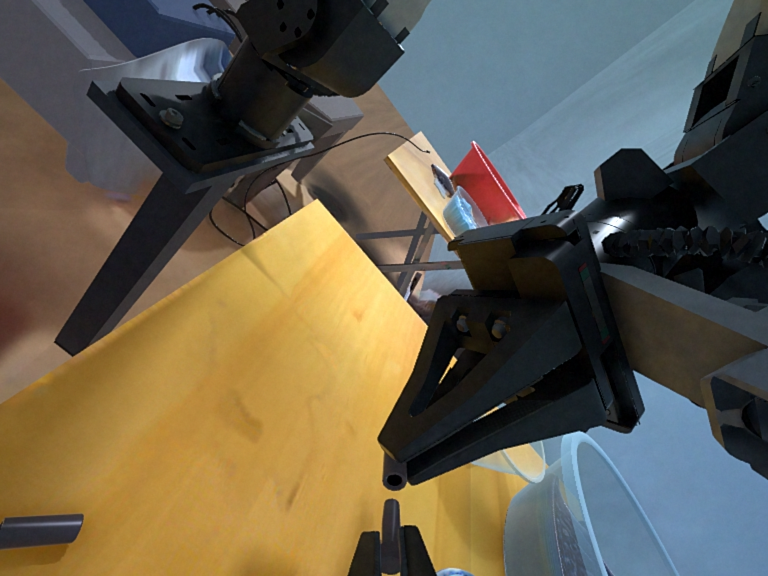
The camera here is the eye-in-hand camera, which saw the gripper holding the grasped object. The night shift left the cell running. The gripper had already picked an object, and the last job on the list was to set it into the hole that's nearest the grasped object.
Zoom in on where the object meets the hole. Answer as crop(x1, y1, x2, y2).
crop(250, 366, 460, 576)
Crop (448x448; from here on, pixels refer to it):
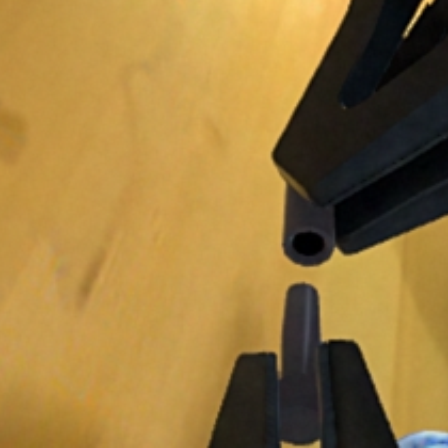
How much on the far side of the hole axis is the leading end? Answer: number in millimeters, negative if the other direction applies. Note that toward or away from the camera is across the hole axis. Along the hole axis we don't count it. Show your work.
Leading end at [302, 295], hole at [308, 246]
Gap along the axis ≈ 16.9 mm
Pushed straight in, it lands at [304, 195]
Its miss has a component of 50.8 px closer to the camera
Scale that way ≈ 4.92 px/mm
Offset = 50.8 / 4.92 = 10.3 mm
So: -10.3
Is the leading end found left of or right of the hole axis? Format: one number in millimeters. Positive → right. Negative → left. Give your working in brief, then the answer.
Leading end at [302, 295], hole at [308, 246]
Gap along the axis ≈ 16.9 mm
Pushed straight in, it lands at [304, 195]
Its miss has a component of 4.3 px left
Scale that way ≈ 6.26 px/mm
Offset = 4.3 / 6.26 = 0.7 mm
So: -0.7
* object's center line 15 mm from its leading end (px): [298, 416]
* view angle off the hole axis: 48°
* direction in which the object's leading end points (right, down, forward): [0.05, -0.31, 0.95]
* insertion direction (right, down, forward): [0.05, -0.30, 0.95]
